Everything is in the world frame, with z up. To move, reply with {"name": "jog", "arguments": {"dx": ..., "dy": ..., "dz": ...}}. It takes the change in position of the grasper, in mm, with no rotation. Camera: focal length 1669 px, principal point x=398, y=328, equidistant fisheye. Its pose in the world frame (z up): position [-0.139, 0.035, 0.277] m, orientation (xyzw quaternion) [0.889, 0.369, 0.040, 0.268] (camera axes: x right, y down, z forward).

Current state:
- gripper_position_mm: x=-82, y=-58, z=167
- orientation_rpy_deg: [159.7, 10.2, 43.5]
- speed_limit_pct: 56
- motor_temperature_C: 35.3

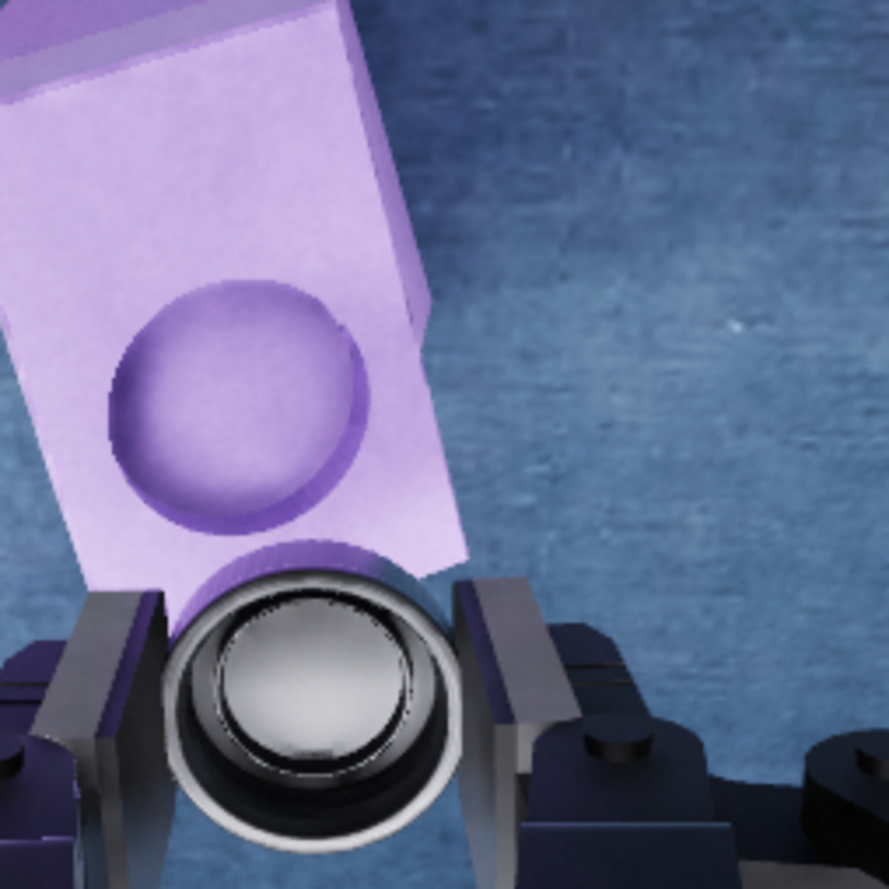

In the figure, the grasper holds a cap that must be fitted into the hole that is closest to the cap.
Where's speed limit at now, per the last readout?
56%
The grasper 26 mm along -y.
{"name": "jog", "arguments": {"dx": 0, "dy": -26, "dz": 0}}
